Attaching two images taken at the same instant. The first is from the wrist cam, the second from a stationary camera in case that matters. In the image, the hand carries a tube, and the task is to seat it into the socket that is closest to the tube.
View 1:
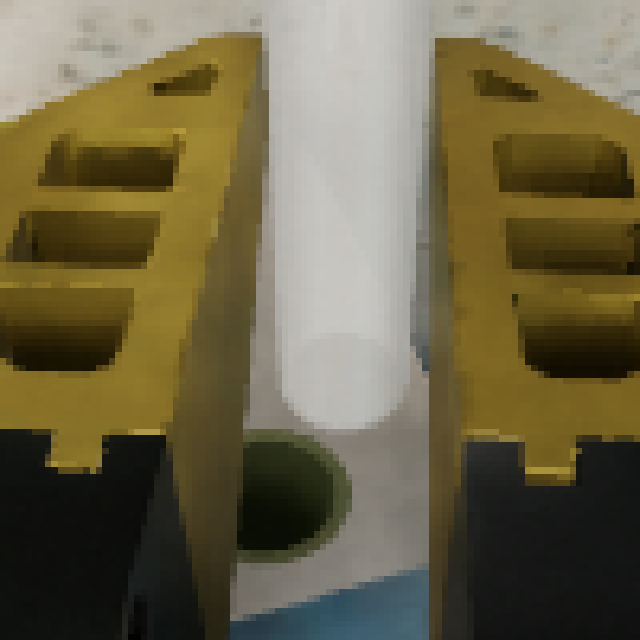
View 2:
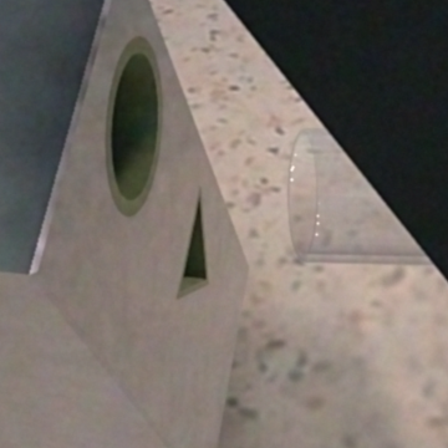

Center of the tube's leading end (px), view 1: (343, 379)
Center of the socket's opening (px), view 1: (265, 494)
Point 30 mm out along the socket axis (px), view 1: (257, 328)
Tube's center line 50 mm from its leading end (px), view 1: (346, 52)
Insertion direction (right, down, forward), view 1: [0.00, 0.72, 0.70]
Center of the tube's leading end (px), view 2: (302, 195)
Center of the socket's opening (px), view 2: (136, 126)
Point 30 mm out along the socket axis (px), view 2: (391, 144)
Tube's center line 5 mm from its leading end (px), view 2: (348, 195)
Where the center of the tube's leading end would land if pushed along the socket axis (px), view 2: (112, 180)
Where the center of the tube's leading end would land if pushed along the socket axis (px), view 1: (342, 495)

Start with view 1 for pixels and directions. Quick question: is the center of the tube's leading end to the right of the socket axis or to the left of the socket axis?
Right

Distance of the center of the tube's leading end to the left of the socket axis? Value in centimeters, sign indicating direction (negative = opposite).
-0.94

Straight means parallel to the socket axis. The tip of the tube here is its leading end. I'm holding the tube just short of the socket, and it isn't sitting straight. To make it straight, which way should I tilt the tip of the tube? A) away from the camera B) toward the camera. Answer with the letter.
B

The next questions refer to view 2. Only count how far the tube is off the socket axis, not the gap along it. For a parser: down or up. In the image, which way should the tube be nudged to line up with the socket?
up

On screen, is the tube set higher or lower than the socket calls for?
lower
